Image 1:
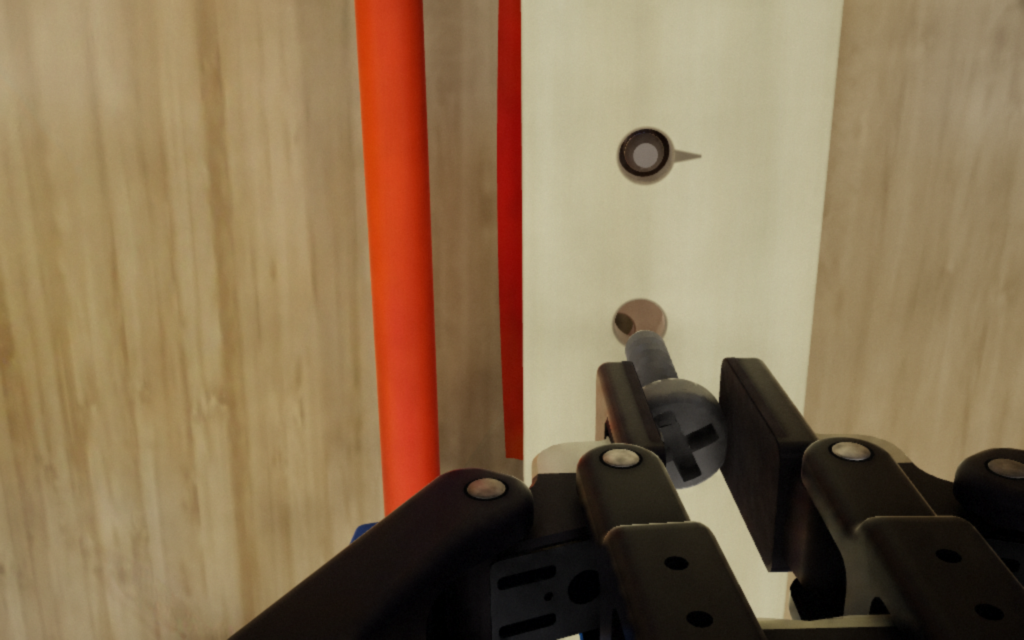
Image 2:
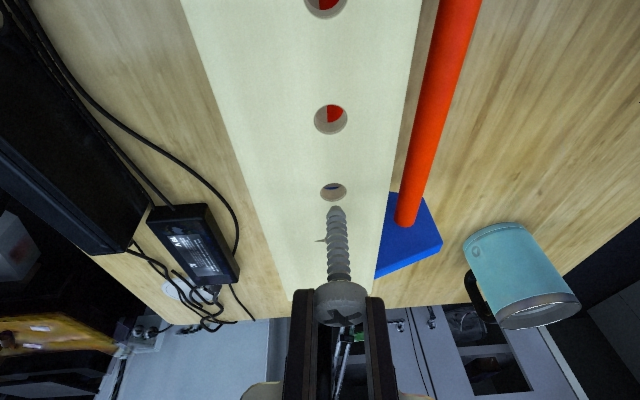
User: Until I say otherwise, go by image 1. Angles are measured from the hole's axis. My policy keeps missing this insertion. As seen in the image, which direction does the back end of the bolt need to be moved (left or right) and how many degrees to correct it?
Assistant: Left, 3 degrees
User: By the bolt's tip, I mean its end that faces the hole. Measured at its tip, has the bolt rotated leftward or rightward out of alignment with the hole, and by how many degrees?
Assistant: Leftward, 3°
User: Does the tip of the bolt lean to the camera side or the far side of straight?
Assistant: It leans to the camera side, by 3°.
